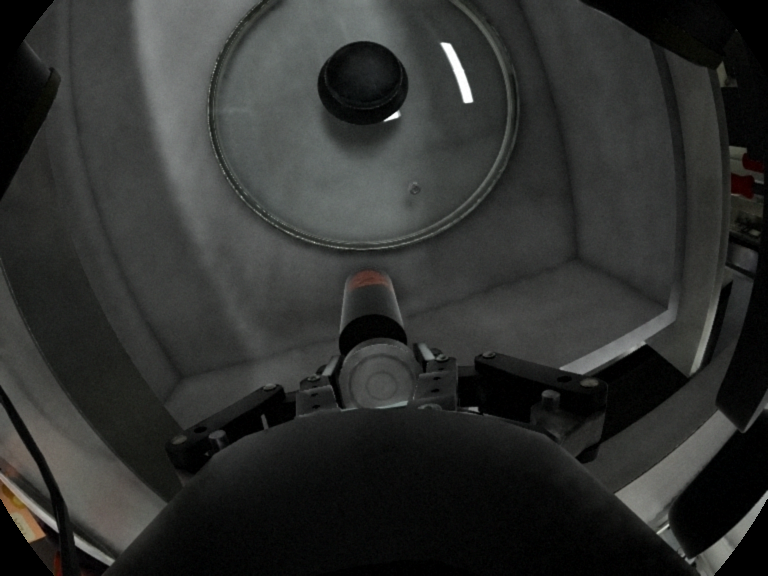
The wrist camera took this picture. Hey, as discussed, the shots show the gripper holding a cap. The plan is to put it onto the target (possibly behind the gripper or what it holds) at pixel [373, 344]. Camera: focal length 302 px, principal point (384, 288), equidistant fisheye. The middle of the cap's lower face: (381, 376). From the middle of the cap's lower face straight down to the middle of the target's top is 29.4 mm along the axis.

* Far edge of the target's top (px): (375, 372)
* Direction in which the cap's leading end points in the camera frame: [-0.02, -0.07, 1.00]
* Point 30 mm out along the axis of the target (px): (375, 377)
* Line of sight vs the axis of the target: 33°
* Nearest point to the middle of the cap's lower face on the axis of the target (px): (375, 376)
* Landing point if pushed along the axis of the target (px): (377, 344)
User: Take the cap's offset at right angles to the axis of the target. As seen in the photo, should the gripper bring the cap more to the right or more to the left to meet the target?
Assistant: It should bring it more to the left.
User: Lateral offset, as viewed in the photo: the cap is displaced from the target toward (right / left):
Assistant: Right
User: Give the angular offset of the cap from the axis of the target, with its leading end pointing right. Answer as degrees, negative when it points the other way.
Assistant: 2
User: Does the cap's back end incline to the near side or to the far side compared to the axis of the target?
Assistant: Near side
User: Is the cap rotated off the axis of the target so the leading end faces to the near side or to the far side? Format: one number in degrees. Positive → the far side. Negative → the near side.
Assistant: 19
